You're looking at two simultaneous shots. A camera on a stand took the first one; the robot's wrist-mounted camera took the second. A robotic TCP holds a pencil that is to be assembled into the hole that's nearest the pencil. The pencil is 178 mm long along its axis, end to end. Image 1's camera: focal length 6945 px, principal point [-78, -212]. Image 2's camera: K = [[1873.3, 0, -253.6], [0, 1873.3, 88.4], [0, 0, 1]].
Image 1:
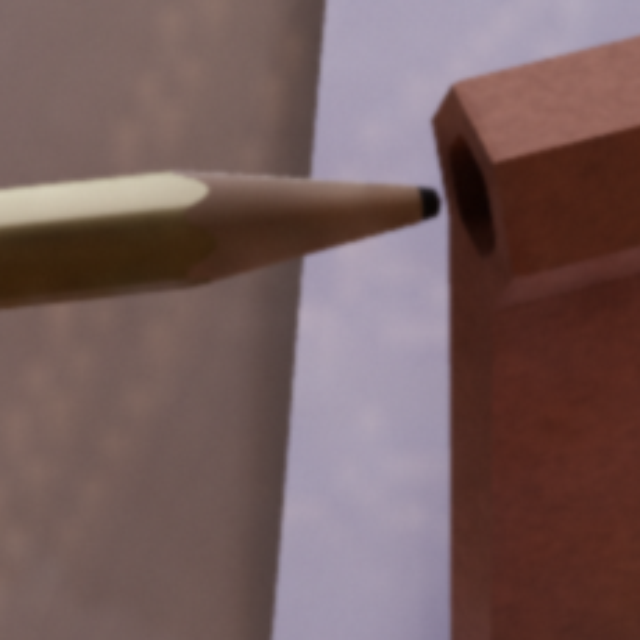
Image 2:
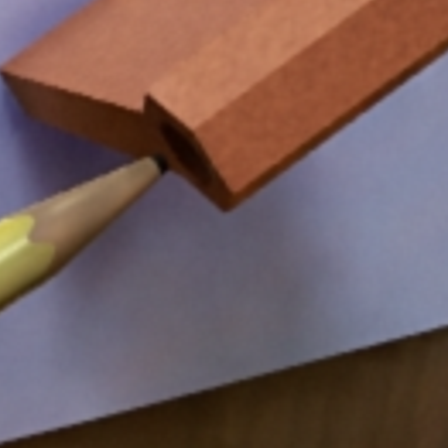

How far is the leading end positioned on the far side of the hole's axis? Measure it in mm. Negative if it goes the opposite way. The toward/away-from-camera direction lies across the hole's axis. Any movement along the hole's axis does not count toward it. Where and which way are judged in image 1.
0.6
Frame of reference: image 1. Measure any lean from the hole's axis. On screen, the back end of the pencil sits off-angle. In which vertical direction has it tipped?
Up
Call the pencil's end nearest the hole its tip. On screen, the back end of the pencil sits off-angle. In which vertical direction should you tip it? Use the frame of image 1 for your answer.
Down
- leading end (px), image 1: [441, 201]
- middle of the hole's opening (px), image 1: [472, 197]
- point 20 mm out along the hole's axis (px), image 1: [171, 274]
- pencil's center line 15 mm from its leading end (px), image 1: [210, 226]
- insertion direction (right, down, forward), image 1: [0.96, -0.23, 0.19]
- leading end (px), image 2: [166, 159]
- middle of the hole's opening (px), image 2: [185, 153]
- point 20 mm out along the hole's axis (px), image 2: [22, 272]
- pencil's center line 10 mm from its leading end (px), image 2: [84, 212]
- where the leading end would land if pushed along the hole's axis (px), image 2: [181, 148]
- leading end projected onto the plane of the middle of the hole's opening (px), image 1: [469, 194]
